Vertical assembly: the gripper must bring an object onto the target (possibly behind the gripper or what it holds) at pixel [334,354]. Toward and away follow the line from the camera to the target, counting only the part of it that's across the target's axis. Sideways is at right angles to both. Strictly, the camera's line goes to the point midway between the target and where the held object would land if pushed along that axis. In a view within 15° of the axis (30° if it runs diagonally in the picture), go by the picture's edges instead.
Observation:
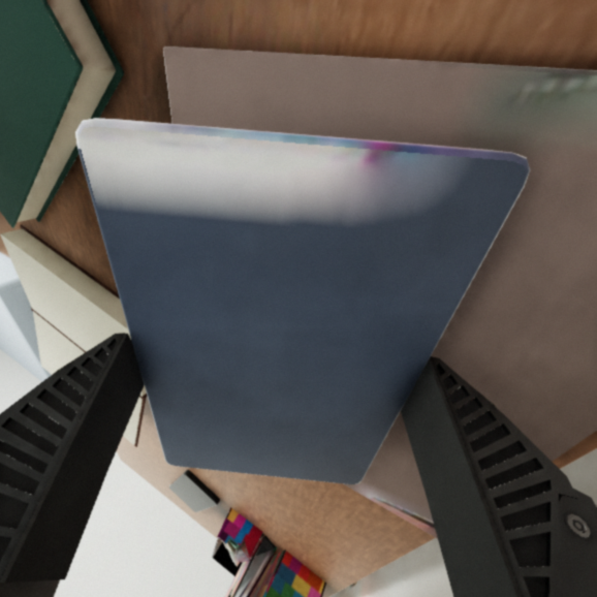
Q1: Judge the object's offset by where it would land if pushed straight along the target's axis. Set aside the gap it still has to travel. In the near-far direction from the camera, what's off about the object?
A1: It's too near the camera.
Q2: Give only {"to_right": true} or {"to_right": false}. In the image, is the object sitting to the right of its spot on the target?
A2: {"to_right": false}
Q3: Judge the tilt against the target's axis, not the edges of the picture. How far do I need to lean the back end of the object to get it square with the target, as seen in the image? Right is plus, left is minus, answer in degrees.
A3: -24°
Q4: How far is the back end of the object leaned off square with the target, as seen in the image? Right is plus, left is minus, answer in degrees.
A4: 24°
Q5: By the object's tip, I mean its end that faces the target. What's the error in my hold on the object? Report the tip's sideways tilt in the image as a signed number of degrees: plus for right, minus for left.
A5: -24°
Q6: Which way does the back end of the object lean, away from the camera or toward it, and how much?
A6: Toward the camera, 10 degrees.
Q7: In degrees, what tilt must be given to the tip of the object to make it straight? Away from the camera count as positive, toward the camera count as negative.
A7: -10°
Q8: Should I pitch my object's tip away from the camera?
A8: No.
